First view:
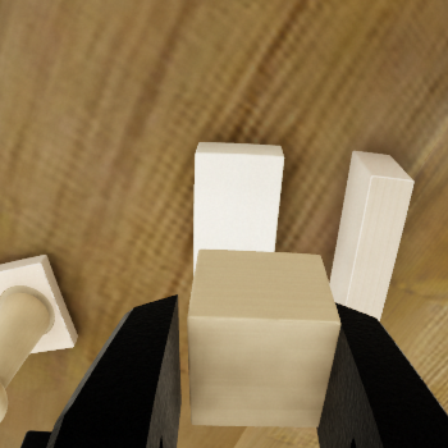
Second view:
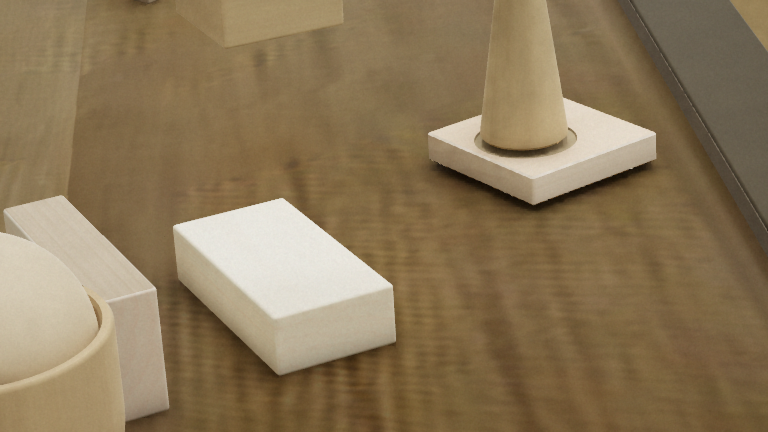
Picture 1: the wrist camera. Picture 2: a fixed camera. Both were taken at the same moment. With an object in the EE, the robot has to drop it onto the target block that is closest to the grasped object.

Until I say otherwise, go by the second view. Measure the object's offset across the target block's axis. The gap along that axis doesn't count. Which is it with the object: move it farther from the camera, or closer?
Move it farther from the camera, 13 mm.
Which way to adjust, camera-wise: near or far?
Far.
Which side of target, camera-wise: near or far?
Near.
